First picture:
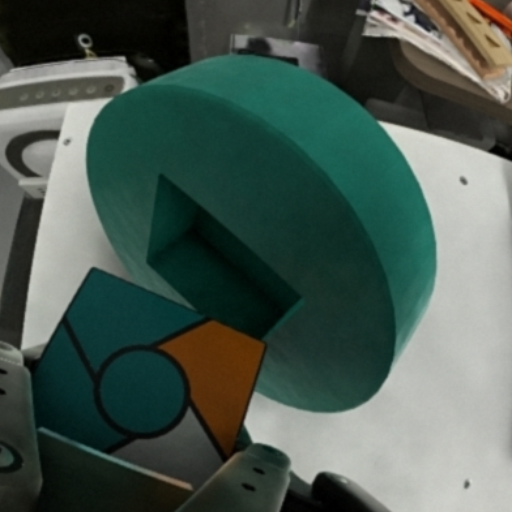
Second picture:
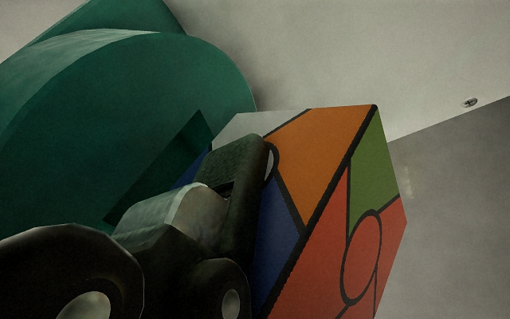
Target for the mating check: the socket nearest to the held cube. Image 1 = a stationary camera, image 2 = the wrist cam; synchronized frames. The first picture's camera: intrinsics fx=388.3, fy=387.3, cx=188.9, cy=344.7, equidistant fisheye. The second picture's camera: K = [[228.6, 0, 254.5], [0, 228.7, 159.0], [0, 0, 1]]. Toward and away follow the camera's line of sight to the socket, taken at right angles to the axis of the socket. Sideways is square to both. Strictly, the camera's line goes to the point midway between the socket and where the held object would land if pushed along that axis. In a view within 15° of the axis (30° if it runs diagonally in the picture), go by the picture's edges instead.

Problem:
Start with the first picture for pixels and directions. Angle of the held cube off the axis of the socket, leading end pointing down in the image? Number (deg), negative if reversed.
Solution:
-21
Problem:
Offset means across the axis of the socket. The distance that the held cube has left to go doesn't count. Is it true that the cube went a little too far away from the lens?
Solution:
Yes
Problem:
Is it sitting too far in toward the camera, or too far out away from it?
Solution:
Too far out away from it
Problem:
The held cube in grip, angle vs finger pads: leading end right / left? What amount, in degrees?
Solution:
2° right
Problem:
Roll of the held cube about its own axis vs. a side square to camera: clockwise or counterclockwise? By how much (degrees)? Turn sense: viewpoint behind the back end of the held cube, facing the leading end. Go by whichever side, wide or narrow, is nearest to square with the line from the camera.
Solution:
0°
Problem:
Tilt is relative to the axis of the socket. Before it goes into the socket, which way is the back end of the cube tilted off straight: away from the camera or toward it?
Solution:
The back end is tilted 9° toward the camera.
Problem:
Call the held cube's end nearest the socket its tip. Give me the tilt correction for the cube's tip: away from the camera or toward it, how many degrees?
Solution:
Toward the camera, 9°
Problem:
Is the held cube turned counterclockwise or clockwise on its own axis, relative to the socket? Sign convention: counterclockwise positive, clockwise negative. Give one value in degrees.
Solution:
-1
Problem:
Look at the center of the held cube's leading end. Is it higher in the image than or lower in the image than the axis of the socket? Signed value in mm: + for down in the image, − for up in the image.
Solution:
5.9
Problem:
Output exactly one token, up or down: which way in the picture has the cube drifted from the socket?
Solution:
down
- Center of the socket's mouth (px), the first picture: [209, 276]
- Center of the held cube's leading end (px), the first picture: [164, 338]
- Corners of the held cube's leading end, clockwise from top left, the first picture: [91, 263], [269, 342], [215, 390], [92, 336]
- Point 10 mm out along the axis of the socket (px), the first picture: [191, 292]
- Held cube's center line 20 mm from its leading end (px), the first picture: [143, 388]
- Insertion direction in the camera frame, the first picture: [0.68, -0.66, 0.32]
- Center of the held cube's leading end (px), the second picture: [234, 203]
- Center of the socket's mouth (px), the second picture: [188, 194]
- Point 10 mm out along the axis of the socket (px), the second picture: [202, 201]
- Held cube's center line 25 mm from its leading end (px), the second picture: [274, 219]
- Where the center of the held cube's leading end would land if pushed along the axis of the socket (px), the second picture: [188, 182]
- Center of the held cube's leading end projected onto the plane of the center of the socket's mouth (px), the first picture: [216, 291]
